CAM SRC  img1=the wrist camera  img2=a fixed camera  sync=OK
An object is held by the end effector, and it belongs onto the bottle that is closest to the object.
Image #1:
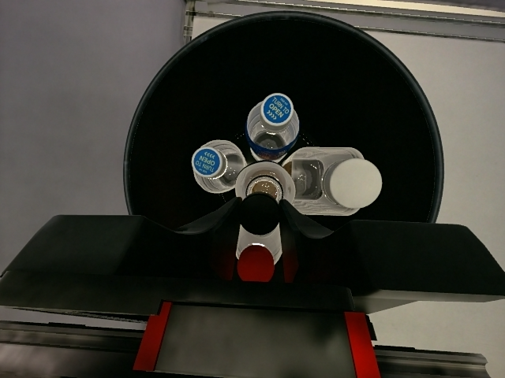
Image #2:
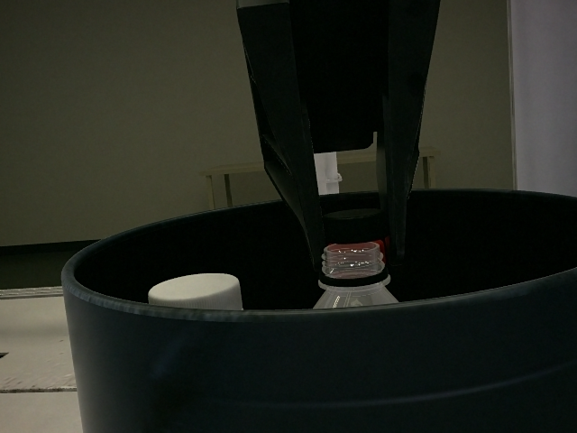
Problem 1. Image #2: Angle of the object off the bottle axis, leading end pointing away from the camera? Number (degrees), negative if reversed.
-1
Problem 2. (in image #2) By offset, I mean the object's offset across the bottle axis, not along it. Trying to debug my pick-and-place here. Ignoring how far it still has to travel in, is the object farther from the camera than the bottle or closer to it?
Farther
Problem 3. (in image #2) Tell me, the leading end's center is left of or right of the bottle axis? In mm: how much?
Right, 2.3 mm
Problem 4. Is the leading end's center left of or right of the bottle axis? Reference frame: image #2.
Right
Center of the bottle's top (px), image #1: (264, 195)
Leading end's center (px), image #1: (259, 211)
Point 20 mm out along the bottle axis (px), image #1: (263, 198)
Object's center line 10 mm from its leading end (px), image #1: (259, 214)
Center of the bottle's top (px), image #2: (351, 246)
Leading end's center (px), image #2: (355, 237)
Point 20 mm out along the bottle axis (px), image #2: (347, 202)
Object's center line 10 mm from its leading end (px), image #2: (353, 216)
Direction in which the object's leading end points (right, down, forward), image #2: [0.10, 0.99, 0.13]
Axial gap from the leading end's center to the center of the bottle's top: 1.5 mm
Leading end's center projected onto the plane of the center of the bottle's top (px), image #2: (356, 240)
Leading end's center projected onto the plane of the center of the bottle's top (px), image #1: (259, 211)
